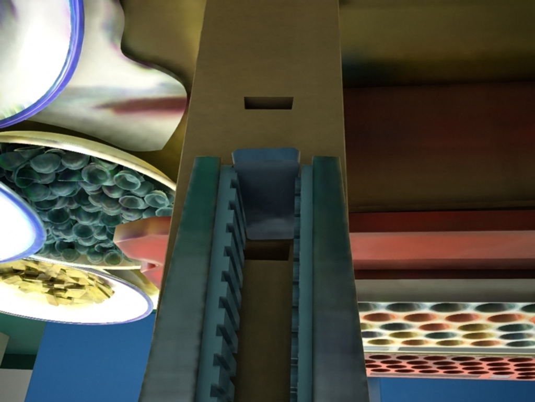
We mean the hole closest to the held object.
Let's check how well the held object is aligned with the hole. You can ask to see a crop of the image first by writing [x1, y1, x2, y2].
[190, 100, 370, 280]
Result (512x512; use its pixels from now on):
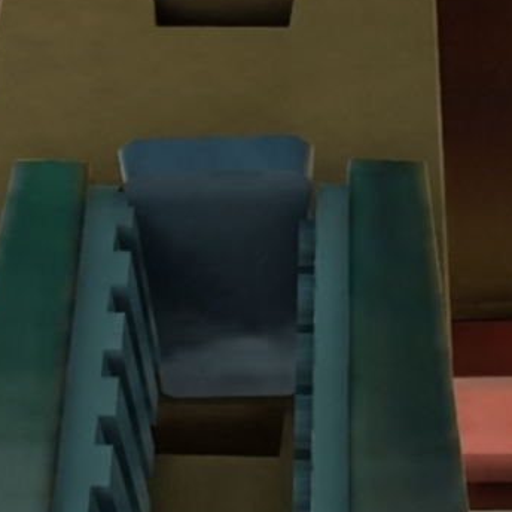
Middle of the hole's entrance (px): (199, 429)
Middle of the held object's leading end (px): (232, 385)
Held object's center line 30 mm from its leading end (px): (217, 191)
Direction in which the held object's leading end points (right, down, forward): [0.04, 0.47, 0.88]
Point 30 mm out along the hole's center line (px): (175, 243)
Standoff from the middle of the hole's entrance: 4.7 mm
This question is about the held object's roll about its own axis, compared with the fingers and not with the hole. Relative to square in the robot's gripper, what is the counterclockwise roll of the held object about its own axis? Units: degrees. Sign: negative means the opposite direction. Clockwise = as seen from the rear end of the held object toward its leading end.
3
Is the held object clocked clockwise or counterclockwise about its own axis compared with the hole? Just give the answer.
Counterclockwise
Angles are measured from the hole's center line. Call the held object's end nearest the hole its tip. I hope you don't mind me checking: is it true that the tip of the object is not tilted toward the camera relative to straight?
Yes
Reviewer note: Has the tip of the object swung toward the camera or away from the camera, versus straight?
The tip has swung 2° away from the camera.
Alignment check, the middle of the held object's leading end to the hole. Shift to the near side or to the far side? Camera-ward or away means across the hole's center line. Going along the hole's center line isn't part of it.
Near side
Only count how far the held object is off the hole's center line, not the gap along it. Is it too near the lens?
No
